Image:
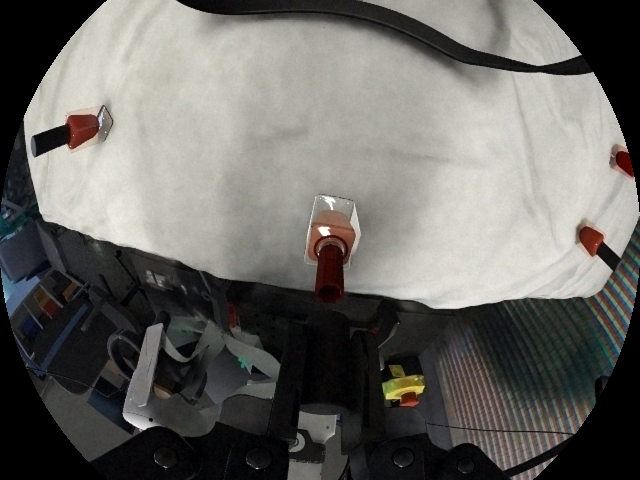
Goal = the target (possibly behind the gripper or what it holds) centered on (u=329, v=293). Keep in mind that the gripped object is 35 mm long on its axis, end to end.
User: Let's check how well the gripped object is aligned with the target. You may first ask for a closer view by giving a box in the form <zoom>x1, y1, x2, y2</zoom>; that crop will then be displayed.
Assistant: <zoom>240, 220, 460, 440</zoom>
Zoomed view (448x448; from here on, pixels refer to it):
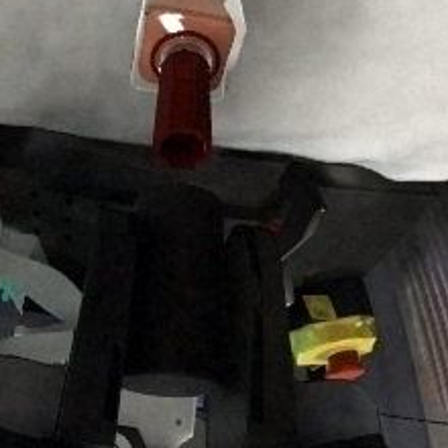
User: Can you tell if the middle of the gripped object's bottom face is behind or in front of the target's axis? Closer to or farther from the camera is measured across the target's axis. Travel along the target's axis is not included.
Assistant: Behind
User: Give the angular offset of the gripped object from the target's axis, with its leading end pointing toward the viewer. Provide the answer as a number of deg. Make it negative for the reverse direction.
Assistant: 1
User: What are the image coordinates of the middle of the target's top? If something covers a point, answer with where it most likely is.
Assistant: (182, 149)
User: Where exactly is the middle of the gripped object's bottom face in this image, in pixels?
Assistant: (179, 209)
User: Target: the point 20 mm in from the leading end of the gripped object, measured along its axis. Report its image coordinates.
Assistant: (173, 304)
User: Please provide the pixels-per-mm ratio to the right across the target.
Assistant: 4.9
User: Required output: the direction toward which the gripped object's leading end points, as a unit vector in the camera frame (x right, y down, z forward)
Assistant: [0.07, -0.54, 0.84]
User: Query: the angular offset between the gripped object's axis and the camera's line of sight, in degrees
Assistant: 54
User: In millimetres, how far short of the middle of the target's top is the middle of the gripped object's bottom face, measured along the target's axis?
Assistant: 11.9 mm
